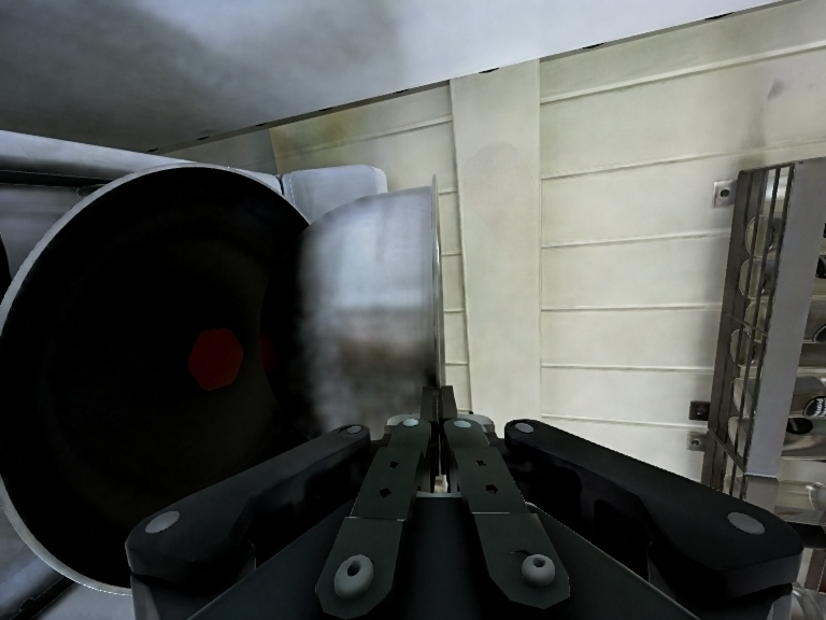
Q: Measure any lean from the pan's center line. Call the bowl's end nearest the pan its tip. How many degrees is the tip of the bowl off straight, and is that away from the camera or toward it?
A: 12°, toward the camera
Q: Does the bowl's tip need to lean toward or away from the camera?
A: It needs to lean away from the camera.
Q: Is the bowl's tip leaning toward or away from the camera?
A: It's leaning toward the camera.
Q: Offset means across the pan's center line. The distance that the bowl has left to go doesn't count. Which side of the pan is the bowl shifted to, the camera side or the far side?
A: The far side, 22 mm.
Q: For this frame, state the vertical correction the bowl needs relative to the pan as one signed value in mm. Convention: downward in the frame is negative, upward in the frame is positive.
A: -20 mm
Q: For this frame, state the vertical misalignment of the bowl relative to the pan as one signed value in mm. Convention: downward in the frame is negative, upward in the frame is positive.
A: +20 mm
